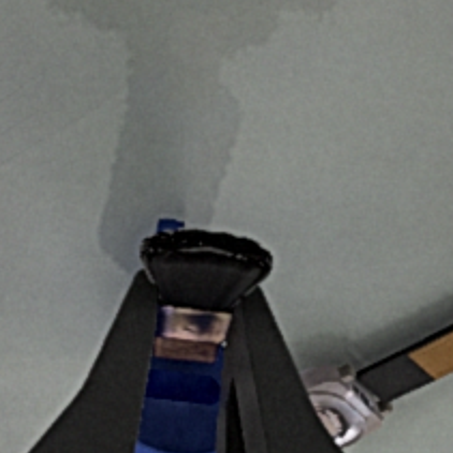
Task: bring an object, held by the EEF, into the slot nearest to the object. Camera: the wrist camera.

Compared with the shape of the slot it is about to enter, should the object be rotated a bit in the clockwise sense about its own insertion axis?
No
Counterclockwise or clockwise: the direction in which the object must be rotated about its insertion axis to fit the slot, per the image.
counterclockwise
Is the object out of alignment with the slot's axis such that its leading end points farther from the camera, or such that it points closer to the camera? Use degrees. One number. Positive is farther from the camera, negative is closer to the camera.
+19
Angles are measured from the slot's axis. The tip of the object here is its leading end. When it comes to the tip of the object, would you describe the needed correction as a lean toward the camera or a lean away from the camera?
Toward
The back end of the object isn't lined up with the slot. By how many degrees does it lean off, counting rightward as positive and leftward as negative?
-2°
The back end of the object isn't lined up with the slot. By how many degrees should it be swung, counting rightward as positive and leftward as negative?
+2°
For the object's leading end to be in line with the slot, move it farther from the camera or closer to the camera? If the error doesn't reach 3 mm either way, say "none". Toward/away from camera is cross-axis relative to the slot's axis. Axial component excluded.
closer
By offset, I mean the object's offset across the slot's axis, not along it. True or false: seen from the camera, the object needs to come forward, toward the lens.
True
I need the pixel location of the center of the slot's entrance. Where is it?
(176, 386)
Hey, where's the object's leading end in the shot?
(184, 353)
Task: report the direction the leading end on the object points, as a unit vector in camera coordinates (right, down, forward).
[-0.06, 0.53, 0.85]
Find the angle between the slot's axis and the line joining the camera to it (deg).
40°
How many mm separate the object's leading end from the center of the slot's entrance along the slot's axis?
3.3 mm
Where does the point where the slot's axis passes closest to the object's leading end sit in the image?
(180, 374)
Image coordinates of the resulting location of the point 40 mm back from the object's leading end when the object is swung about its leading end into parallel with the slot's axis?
(241, 183)
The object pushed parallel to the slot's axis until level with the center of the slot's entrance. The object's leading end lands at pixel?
(180, 365)
